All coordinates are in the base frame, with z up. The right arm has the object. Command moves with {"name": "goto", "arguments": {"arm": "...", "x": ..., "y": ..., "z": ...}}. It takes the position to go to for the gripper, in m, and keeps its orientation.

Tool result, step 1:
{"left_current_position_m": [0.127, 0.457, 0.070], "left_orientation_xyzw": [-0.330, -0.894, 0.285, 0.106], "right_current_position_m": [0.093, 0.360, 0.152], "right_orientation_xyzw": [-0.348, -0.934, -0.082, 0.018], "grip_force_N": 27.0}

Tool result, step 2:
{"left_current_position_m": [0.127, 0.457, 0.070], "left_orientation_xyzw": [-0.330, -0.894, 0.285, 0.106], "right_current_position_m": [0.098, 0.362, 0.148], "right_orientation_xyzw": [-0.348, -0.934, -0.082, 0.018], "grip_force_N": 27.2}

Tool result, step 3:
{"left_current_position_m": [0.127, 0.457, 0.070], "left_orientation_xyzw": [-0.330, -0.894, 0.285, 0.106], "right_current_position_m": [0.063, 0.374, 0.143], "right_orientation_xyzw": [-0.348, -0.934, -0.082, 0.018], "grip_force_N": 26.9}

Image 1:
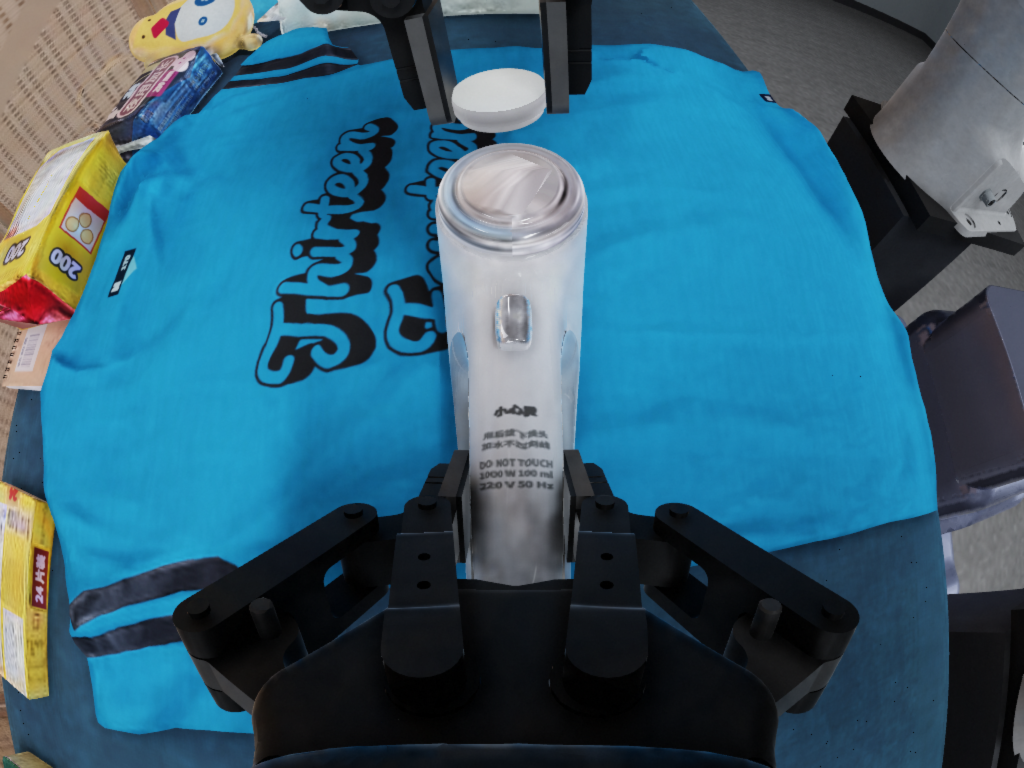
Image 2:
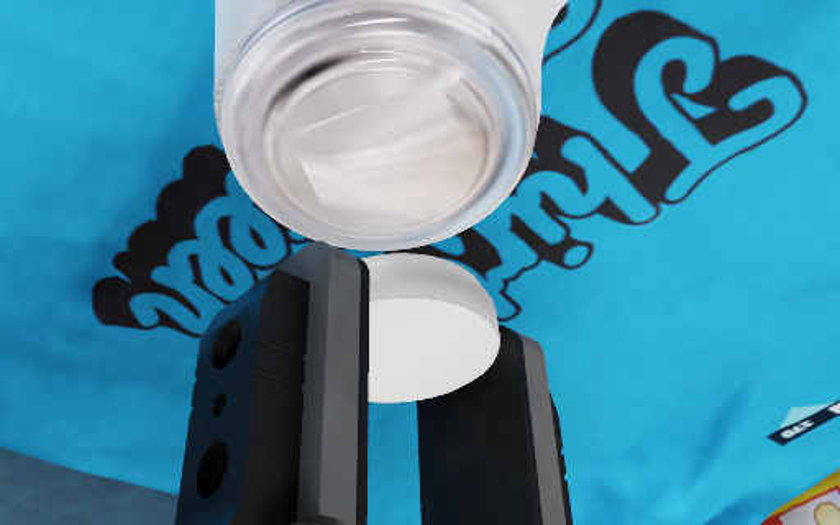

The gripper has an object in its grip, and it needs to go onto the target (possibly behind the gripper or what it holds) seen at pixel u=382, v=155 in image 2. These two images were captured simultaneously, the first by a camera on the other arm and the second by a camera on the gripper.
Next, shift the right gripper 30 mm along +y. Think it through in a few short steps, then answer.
Now at [0.063, 0.374, 0.143]
Move by [0.000, 0.030, 0.000]
x: 0.063 + 0.000 = 0.063
y: 0.374 + 0.030 = 0.404
z: 0.143 + 0.000 = 0.143
=> {"name": "goto", "arguments": {"arm": "right", "x": 0.063, "y": 0.404, "z": 0.143}}

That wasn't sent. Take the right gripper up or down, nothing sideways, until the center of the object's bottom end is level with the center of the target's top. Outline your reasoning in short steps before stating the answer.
Now at [0.063, 0.374, 0.143]
Move by [0.000, 0.000, -0.032]
x: 0.063 + 0.000 = 0.063
y: 0.374 + 0.000 = 0.374
z: 0.143 - 0.032 = 0.111
=> {"name": "goto", "arguments": {"arm": "right", "x": 0.063, "y": 0.374, "z": 0.111}}
